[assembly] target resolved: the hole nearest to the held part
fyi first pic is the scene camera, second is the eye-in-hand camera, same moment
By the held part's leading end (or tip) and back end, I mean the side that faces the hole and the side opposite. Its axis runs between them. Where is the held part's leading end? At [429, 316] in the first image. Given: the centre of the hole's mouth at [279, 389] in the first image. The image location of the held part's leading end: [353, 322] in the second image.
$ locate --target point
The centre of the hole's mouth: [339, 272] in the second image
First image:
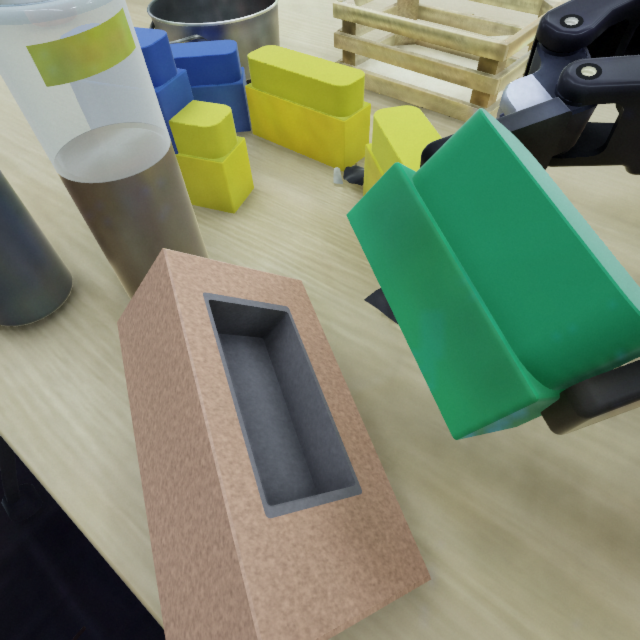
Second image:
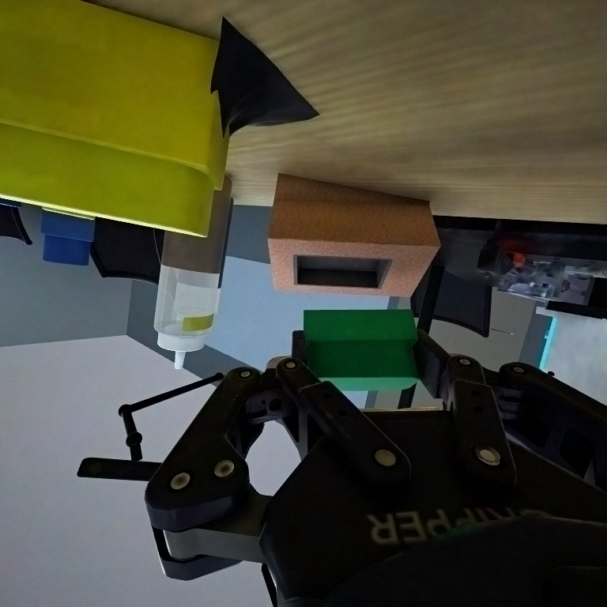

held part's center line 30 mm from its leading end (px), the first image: [533, 241]
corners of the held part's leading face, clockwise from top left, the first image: [345, 213], [413, 237], [518, 426], [454, 440]
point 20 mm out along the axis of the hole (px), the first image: [319, 353]
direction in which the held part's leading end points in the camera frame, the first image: [-0.60, 0.54, 0.58]
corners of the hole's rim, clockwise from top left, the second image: [296, 255], [388, 260], [377, 288], [297, 284]
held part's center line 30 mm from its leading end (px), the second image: [359, 369]
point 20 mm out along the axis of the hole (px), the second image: [340, 294]
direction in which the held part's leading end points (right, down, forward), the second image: [-0.01, -0.86, 0.51]
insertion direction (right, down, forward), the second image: [0.06, -0.84, 0.54]
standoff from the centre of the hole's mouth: 48.7 mm
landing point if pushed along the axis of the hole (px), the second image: [351, 262]
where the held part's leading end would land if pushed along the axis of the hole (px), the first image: [315, 407]
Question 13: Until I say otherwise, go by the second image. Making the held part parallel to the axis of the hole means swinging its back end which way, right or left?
left
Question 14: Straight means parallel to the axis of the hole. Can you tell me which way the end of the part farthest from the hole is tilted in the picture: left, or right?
Right
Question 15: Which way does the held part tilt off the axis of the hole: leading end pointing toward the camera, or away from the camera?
toward
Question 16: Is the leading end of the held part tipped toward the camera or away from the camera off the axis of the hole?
toward
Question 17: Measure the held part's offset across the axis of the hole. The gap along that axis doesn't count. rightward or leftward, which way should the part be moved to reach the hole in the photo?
leftward
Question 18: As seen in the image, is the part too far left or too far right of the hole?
Too far right
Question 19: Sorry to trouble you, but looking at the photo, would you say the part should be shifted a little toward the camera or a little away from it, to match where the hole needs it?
away
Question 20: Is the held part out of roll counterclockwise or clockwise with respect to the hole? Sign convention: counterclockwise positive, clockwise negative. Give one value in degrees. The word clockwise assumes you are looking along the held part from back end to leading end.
+1
